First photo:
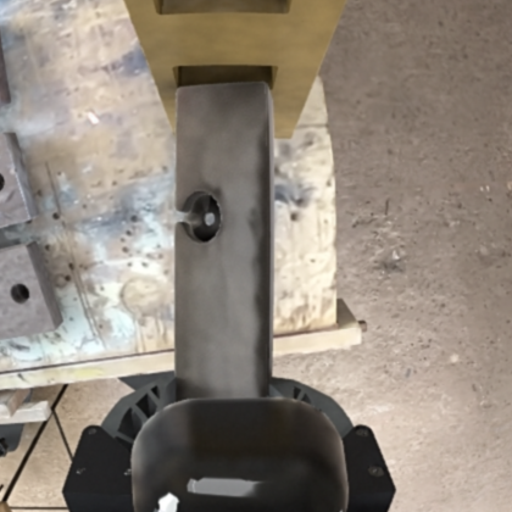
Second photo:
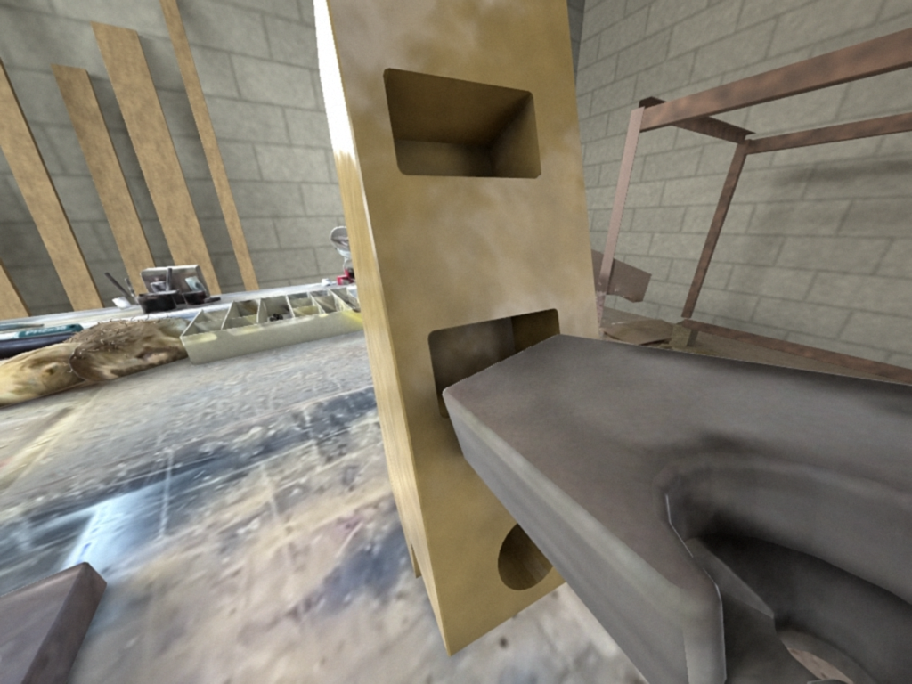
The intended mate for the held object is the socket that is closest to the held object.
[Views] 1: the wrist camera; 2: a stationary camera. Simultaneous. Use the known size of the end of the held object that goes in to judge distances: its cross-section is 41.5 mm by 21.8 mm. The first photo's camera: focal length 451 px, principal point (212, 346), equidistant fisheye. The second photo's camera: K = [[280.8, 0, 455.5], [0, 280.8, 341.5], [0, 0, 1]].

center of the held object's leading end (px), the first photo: (224, 89)
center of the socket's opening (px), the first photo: (225, 77)
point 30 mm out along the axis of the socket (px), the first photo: (225, 139)
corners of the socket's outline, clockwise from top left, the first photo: (171, 66), (278, 65), (273, 90), (177, 90)
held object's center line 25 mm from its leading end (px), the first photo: (225, 139)
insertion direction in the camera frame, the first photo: [0.00, -0.99, -0.12]
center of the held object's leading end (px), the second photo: (509, 392)
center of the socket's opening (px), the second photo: (503, 359)
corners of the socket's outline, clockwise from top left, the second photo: (425, 331), (557, 307), (565, 381), (441, 420)
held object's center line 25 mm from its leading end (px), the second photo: (575, 425)
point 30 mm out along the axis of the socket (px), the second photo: (585, 376)
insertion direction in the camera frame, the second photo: [-0.38, -0.05, 0.92]
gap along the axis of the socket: 1.3 mm
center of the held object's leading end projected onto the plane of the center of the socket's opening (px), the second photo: (507, 391)
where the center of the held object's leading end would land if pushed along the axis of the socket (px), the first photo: (224, 87)
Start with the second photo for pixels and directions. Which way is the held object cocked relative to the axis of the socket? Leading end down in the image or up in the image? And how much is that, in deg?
3° up
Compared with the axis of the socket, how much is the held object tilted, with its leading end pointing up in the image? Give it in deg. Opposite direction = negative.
3
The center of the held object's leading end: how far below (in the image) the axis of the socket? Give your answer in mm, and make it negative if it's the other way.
8.8
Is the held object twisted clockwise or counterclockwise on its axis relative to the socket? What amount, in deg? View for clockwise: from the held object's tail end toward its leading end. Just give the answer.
12° counterclockwise
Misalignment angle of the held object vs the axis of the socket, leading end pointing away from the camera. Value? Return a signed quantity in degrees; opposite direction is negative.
-2
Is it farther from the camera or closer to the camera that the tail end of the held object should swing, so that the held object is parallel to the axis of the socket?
closer
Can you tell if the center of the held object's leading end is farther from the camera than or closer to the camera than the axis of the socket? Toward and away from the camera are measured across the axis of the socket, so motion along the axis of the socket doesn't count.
farther
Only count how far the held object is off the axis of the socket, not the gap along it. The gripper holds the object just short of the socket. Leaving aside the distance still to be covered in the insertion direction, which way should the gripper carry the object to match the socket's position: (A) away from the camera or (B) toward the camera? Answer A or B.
B
